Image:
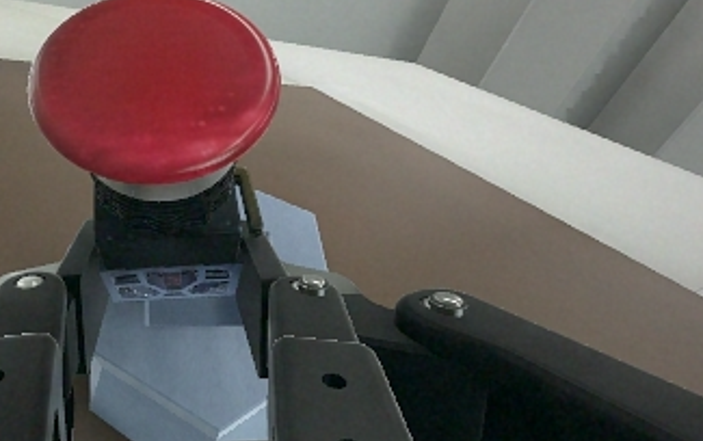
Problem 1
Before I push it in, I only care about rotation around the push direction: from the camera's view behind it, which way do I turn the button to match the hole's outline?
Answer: Clockwise
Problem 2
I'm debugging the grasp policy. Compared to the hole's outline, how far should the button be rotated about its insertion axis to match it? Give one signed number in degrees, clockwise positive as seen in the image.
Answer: 2.2°
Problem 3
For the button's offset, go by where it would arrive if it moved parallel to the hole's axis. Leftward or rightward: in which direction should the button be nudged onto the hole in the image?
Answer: Rightward
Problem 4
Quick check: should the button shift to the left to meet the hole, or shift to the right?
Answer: It should shift to the right.
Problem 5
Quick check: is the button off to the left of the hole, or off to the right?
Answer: It's off to the left.
